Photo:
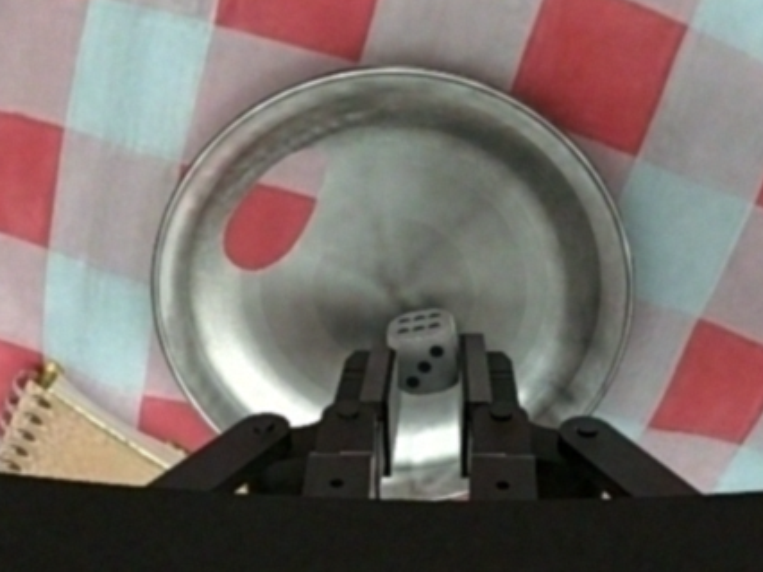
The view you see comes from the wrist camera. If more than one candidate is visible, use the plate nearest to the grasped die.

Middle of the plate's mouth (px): (390, 312)
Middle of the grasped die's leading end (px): (426, 337)
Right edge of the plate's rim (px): (621, 323)
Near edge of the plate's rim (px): (399, 70)
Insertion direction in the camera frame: [0.01, -0.42, 0.91]
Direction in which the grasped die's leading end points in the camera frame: [0.03, -0.42, 0.91]
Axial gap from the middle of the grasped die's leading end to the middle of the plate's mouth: 2.9 mm
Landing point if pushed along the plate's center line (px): (426, 332)
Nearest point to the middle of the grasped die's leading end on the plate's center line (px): (389, 316)
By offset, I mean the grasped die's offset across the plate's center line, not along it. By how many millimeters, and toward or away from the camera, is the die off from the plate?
5.8 mm away from the camera.
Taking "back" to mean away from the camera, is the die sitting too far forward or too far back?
too far back
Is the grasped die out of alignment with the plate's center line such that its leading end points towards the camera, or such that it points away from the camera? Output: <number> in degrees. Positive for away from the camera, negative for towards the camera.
0
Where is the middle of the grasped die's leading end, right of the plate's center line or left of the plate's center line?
Right
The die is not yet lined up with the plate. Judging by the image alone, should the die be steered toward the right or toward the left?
Toward the left
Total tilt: 1 degree
